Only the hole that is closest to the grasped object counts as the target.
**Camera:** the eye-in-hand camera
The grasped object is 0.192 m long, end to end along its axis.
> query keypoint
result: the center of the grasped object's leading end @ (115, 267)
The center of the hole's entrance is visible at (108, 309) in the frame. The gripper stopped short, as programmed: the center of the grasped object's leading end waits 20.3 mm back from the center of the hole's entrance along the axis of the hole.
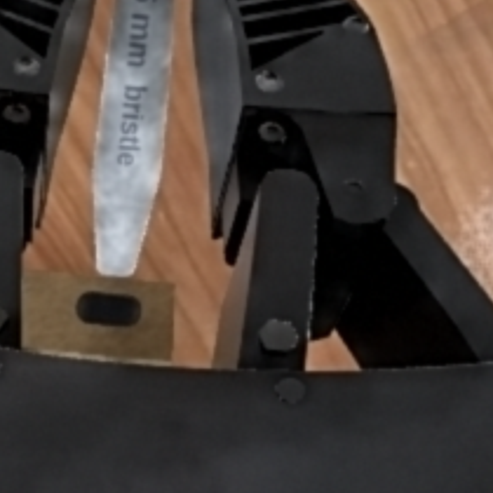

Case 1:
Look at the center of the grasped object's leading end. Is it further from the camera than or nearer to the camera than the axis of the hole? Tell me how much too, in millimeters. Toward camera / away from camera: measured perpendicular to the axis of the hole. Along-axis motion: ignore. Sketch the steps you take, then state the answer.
Leading end at (115, 267), hole at (108, 309)
Gap along the axis ≈ 20.3 mm
Pushed straight in, it lands at (110, 307)
Its miss has a component of 1.3 px further from the camera
Scale that way ≈ 3.12 px/mm
Offset = 1.3 / 3.12 = 0.4 mm
Answer: further, 0.4 mm

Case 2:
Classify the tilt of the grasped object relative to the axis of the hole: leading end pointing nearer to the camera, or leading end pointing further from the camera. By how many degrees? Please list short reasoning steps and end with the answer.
If it were straight, the grasped object would be seen about 33° from end-on
It's seen about 48° from end-on
Its tail end leans 48 - 33 = 15° further from the camera, so its leading end points nearer to the camera
Answer: nearer, 15 degrees
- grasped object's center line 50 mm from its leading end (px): (134, 98)
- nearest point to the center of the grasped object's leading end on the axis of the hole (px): (113, 269)
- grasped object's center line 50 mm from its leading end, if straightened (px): (131, 135)
